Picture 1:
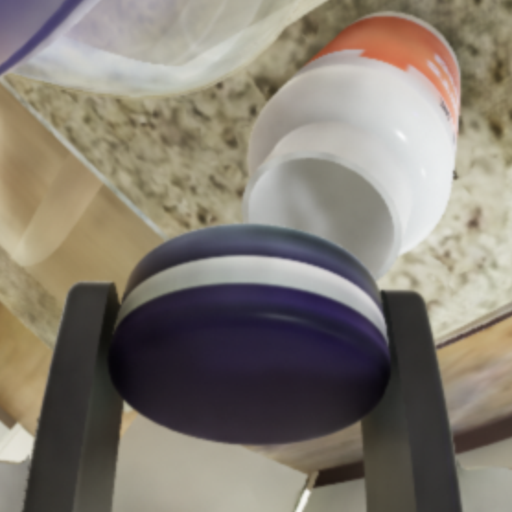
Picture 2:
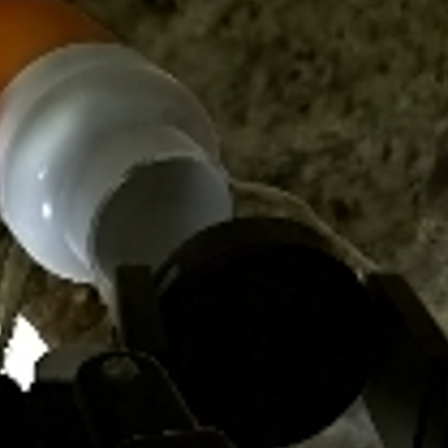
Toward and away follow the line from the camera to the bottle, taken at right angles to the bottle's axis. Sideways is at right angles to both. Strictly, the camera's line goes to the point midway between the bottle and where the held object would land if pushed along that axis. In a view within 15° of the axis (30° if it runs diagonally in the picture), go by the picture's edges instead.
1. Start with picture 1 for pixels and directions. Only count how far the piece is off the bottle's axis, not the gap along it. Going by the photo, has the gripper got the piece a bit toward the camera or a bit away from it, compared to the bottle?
A bit toward the camera, 2.3 mm.
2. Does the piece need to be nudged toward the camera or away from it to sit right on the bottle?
Away from it
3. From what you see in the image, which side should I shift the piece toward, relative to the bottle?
The right
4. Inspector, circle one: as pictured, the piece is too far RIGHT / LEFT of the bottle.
Left
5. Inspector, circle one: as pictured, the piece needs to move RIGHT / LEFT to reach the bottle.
Right
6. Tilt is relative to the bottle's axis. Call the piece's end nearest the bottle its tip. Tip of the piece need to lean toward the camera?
No
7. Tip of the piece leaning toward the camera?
Yes
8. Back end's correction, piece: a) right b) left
b
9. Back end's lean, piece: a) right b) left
a
